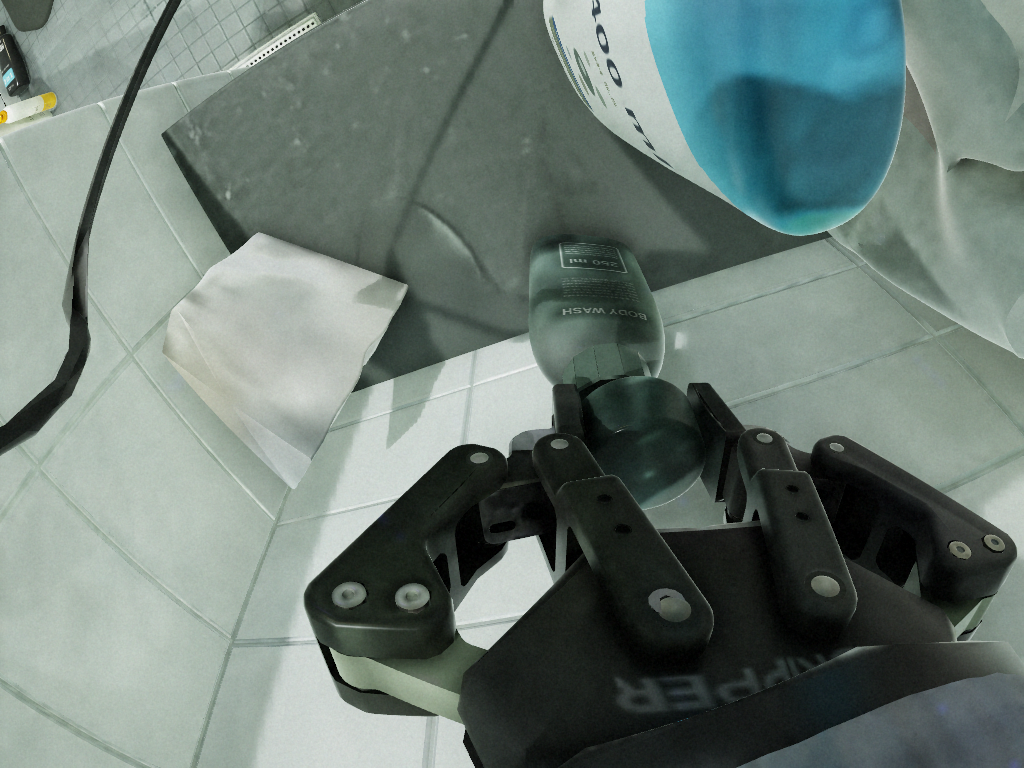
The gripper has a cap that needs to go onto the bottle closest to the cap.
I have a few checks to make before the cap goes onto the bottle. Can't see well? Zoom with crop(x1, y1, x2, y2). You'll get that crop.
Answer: crop(520, 250, 800, 530)
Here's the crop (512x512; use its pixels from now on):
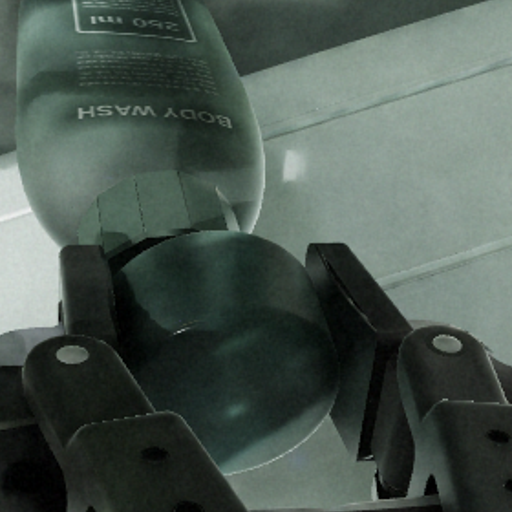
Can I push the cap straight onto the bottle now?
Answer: Not yet. Shift the cap 6.1 mm left and 7.9 mm to the far side. Then push it straight on.
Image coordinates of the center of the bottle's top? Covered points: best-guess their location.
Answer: [168, 298]
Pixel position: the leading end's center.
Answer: [205, 310]
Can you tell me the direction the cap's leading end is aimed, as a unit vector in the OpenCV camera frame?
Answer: [0.02, -0.57, 0.82]
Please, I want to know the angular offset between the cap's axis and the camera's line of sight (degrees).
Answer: 40.4
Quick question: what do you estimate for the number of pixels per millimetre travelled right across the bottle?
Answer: 5.3
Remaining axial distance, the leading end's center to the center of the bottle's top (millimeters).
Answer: 14.4 mm
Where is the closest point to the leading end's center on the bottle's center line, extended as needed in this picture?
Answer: [178, 350]
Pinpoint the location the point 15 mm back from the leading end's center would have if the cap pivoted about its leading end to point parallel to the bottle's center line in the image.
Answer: [220, 370]
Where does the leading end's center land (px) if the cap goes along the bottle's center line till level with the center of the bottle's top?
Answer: [193, 259]
